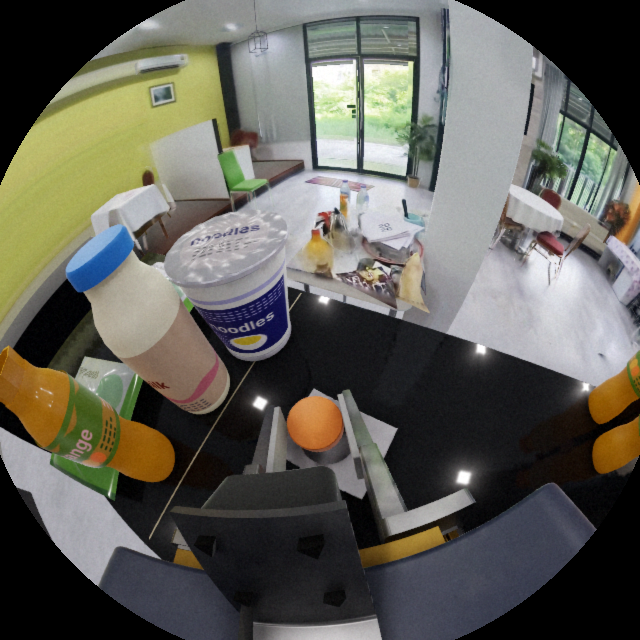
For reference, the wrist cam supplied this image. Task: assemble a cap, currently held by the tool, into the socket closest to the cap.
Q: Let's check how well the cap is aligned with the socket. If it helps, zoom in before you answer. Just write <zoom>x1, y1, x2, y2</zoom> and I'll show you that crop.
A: <zoom>270, 370, 400, 500</zoom>
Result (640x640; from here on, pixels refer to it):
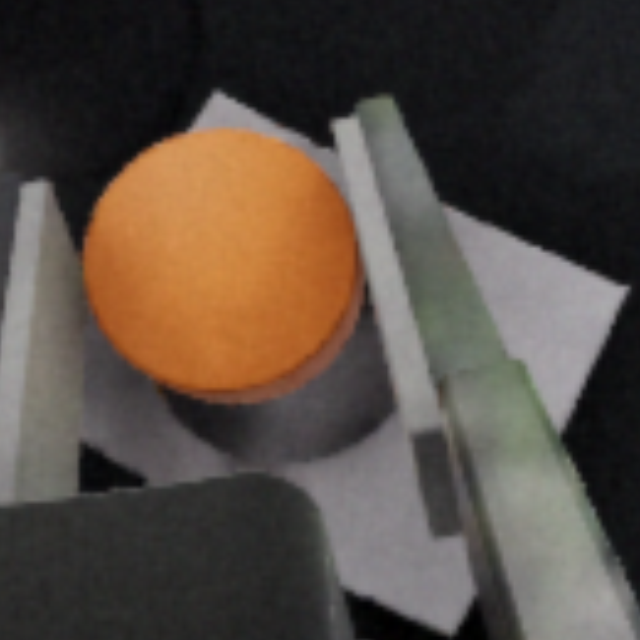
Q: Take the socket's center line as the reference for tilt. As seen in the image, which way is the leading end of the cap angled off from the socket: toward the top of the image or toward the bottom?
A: top
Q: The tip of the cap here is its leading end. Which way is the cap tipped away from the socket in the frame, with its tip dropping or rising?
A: rising
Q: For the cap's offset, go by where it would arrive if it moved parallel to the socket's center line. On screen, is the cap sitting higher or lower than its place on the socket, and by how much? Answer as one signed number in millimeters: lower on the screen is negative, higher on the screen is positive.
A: +6 mm
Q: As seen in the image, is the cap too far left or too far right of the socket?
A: Too far left
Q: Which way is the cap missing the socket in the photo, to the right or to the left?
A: It's missing it to the left.
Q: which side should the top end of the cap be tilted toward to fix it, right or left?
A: right
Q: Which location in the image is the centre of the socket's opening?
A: [282, 330]
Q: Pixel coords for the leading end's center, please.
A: [236, 281]
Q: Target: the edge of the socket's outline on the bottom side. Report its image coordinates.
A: [284, 465]
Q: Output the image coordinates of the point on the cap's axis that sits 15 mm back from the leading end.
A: [220, 261]
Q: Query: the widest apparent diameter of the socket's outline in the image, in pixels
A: 278 px
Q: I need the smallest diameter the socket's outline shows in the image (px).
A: 259 px
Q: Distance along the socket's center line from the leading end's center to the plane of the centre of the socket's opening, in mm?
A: Can't tell exactly from nearly end-on: about 0 to 16 mm. A side view would help.
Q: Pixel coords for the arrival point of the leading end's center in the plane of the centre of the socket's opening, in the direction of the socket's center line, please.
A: [238, 291]
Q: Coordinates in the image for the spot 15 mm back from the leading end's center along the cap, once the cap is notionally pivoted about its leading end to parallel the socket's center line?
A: [229, 250]
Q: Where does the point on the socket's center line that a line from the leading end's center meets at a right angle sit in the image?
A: [281, 322]
